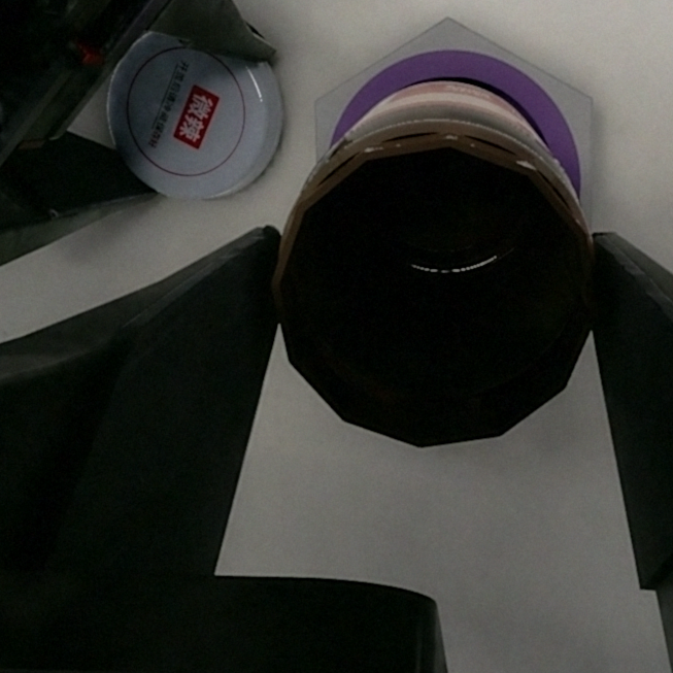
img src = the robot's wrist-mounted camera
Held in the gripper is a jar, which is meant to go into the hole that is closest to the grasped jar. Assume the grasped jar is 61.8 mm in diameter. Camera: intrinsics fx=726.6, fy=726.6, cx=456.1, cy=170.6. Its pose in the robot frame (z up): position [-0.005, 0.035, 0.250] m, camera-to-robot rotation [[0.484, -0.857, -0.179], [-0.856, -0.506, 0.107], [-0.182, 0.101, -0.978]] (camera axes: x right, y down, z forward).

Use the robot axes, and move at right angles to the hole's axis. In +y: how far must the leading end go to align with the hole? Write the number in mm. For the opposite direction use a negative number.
0.3
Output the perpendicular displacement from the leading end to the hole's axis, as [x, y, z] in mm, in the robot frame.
[-0.6, 0.3, 0.0]
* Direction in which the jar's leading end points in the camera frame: [0.00, -0.19, 0.98]
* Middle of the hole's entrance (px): (449, 181)
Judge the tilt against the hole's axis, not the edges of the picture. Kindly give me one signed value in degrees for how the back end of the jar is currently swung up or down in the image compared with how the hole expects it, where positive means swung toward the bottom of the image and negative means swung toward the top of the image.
+4.9°
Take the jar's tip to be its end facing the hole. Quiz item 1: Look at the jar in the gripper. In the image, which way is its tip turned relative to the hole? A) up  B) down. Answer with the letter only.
A
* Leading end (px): (443, 184)
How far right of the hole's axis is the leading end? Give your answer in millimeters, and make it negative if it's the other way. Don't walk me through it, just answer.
0.6
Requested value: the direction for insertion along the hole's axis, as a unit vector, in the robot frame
[0.00, 0.00, -1.00]
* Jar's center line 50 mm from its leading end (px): (440, 228)
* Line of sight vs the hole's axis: 12.9 degrees
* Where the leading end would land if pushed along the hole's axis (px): (451, 179)
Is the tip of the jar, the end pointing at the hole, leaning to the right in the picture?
No
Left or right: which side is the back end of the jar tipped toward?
Right
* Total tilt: 11.6 degrees
